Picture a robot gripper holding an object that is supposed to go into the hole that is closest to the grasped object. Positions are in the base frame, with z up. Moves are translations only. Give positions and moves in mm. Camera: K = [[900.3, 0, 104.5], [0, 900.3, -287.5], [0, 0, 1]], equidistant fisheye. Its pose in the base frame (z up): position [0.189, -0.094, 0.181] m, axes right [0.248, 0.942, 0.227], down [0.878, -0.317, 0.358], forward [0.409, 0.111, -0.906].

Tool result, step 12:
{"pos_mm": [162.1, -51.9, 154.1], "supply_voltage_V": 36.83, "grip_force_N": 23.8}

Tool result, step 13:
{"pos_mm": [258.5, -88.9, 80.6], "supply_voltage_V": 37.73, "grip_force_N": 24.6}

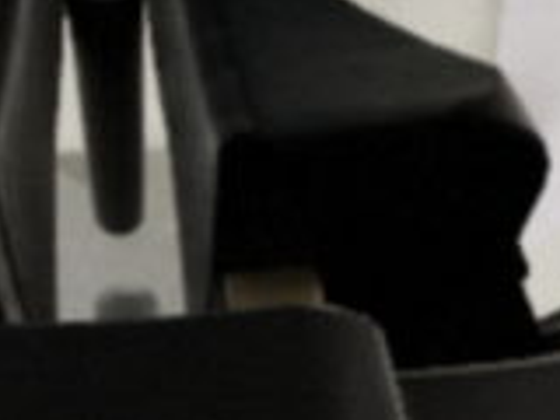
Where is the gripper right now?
[258.5, -88.9, 80.6]
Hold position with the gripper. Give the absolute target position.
[258.5, -88.9, 80.6]
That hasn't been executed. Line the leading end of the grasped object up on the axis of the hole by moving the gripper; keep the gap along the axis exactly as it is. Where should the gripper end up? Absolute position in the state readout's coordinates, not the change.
[258.7, -88.0, 78.2]
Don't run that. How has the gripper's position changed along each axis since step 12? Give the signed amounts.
[96.4, -37.0, -73.5]
